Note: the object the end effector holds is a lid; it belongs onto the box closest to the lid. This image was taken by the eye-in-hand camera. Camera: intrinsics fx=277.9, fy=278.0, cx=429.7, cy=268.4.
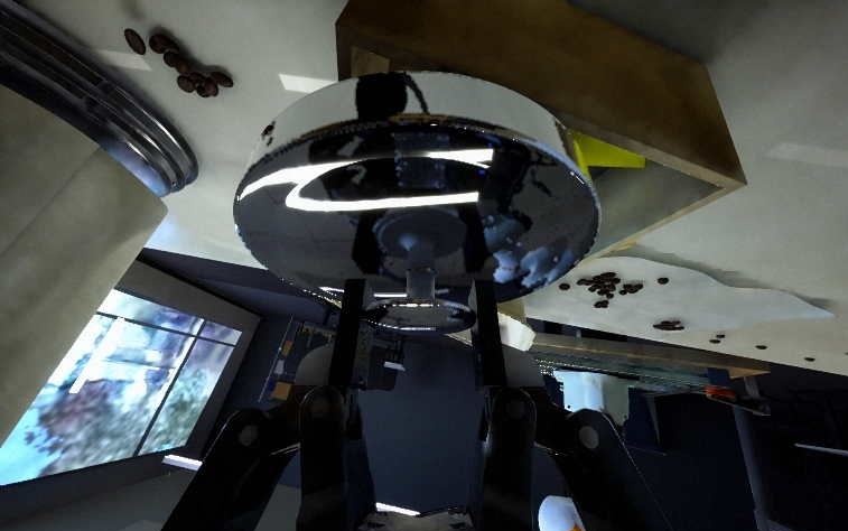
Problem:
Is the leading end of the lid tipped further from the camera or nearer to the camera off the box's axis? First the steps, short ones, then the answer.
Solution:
Leading end at (421, 231)
30 mm back along its center line: (420, 297)
If it were straight, that would be at (405, 297)
The difference has a component of 1.1 px nearer to the camera
At about 0.81 px/mm, that's 1.1 / 0.81 = 1.4 mm
Its back end leans asin(1.4 / 30) = 3° that way, so its leading end points further from the camera
=> further
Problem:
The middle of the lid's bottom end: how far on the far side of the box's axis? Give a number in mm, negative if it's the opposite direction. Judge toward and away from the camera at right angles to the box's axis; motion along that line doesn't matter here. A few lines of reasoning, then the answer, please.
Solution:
Leading end at (421, 231), box at (475, 226)
Gap along the axis ≈ 16.6 mm
Pushed straight on, it lands at (428, 200)
Its miss has a component of 17.8 px nearer to the camera
Scale that way ≈ 1.26 px/mm
Offset = 17.8 / 1.26 = 14.1 mm
=> -14.1
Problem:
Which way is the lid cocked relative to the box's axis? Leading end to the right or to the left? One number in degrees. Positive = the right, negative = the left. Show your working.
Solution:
Leading end at (421, 231)
30 mm back along its center line: (420, 297)
If it were straight, that would be at (405, 297)
The difference has a component of 14.6 px to the right
At about 2.62 px/mm, that's 14.6 / 2.62 = 5.6 mm
Its back end leans asin(5.6 / 30) = 11° that way, so its leading end points to the left
=> -11
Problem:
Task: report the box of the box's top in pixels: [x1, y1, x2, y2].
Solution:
[329, 17, 750, 295]
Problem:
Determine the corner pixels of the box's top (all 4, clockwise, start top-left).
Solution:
(329, 17), (750, 183), (523, 295), (346, 246)
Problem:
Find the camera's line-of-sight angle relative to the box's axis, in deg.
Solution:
56 degrees
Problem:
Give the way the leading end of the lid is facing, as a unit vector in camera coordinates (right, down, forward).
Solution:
[0.00, -0.90, 0.44]
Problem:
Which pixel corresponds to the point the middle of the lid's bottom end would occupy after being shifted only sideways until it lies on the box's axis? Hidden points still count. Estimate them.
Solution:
(471, 256)
